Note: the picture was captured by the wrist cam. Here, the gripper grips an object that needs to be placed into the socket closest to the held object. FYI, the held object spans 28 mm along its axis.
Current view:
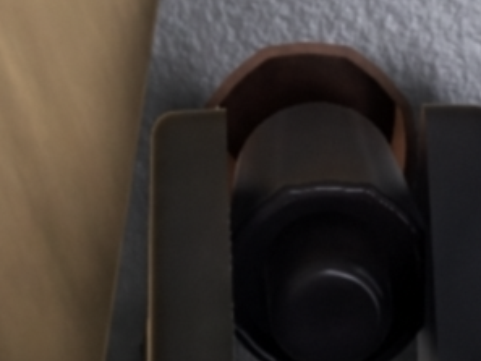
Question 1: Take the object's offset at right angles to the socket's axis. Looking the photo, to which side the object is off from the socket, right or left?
Right
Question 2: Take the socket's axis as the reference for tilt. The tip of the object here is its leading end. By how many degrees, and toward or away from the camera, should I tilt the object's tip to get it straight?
7 degrees, away from the camera.
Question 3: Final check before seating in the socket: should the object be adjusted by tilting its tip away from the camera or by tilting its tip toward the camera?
It should be adjusted by tilting its tip 7° away from the camera.
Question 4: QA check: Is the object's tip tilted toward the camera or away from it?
The tip is tilted 7° toward the camera.
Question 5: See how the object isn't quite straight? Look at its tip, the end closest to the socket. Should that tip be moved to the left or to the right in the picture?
Right
